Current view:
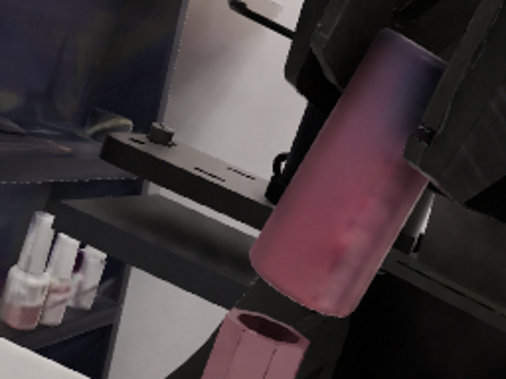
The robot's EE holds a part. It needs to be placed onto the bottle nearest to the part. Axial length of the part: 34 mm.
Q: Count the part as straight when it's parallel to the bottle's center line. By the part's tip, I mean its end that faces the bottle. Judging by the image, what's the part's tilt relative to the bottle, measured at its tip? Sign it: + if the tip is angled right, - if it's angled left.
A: -8°

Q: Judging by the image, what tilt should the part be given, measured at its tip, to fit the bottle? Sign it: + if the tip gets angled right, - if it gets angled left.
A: 8°

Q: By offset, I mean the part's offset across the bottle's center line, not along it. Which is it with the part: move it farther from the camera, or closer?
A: Move it closer to the camera, 1.9 mm.

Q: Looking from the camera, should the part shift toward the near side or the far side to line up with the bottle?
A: Near side

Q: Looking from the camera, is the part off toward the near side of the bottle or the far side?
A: Far side

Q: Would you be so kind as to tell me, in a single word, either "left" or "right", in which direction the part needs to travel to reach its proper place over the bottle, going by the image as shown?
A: left

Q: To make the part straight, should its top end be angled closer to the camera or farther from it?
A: It should be angled farther from the camera.

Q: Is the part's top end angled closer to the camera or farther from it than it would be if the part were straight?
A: It's angled closer to the camera.
